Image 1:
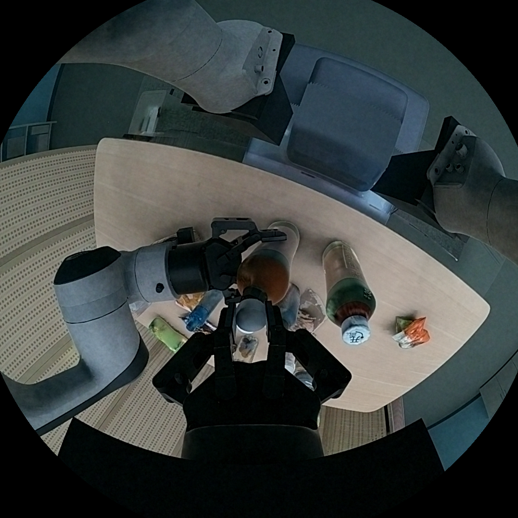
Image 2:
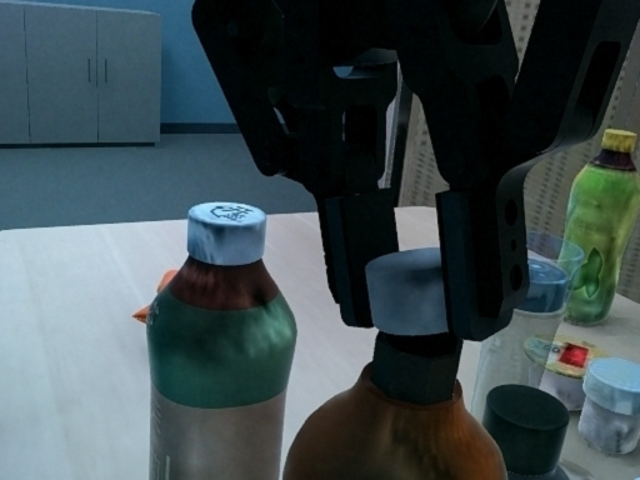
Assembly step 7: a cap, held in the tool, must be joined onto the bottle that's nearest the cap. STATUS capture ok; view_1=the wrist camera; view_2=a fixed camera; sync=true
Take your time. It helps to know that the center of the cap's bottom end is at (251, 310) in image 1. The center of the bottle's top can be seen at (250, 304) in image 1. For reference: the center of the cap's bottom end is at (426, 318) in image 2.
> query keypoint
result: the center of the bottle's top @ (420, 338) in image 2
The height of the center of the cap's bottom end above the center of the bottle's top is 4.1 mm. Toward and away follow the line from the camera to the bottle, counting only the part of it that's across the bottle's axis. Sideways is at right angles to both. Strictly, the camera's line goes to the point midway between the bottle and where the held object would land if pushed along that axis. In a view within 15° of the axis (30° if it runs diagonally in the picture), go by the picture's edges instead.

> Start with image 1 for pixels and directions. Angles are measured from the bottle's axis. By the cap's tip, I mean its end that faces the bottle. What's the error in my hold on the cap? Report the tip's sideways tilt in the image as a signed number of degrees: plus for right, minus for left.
-14.9°

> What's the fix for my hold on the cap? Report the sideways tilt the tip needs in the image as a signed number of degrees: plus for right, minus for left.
14.9°
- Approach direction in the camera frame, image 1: [0.25, -0.41, 0.88]
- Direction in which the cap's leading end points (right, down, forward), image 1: [-0.04, -0.39, 0.92]
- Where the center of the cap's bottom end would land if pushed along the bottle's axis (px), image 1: (252, 307)
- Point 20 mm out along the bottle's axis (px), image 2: (431, 270)
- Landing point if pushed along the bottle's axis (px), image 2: (424, 332)
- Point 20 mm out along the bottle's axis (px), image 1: (244, 317)

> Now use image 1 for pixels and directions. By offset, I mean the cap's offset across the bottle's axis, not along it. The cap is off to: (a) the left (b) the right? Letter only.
b

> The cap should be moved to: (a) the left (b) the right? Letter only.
a
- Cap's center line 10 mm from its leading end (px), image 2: (422, 283)

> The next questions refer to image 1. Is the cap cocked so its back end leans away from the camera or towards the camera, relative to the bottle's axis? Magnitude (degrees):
8.3° towards

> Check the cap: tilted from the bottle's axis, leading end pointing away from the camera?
Yes

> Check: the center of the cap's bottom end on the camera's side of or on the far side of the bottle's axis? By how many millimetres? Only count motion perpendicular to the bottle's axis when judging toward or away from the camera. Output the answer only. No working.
3 mm to the far side

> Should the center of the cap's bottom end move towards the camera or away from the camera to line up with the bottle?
Towards
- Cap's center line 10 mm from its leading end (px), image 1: (251, 316)
